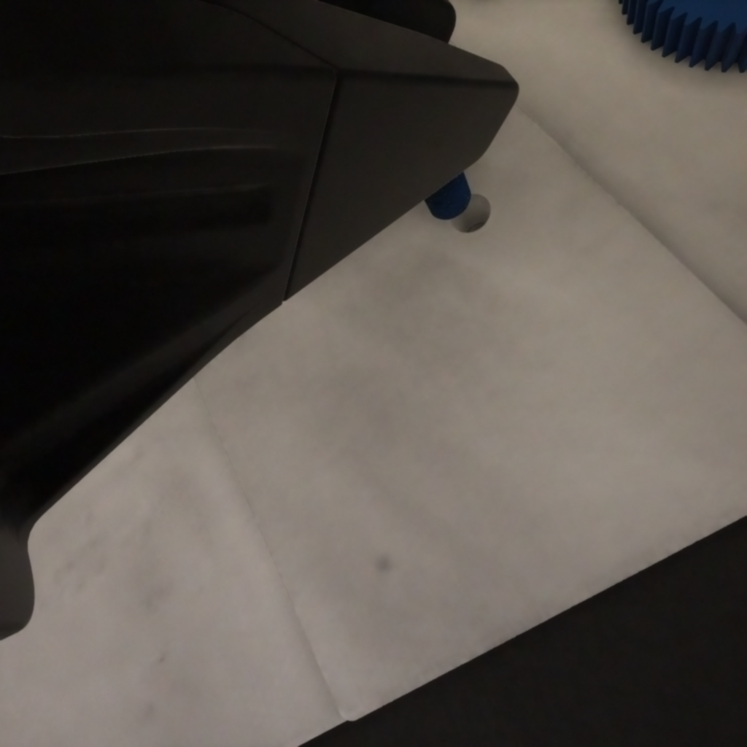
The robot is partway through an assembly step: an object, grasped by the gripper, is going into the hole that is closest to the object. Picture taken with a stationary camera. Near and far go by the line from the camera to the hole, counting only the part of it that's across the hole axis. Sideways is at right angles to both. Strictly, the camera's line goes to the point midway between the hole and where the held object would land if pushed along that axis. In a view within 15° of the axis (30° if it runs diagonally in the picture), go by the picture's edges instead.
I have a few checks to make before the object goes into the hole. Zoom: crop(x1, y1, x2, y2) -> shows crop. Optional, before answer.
crop(350, 120, 540, 310)
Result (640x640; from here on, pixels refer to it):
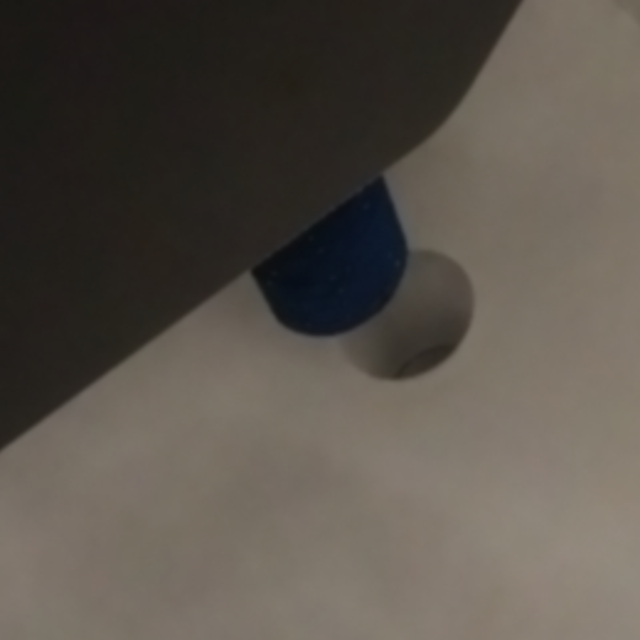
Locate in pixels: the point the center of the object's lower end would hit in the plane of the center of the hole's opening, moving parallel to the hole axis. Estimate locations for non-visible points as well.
(399, 394)
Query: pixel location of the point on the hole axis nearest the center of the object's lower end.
(341, 176)
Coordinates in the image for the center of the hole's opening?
(403, 313)
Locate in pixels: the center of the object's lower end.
(335, 270)
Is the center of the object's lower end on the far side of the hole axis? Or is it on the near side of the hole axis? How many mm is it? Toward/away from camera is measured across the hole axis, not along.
near side, 5.1 mm
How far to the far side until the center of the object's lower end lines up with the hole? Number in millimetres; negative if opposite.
5.1
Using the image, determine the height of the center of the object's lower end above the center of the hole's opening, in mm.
16.2 mm
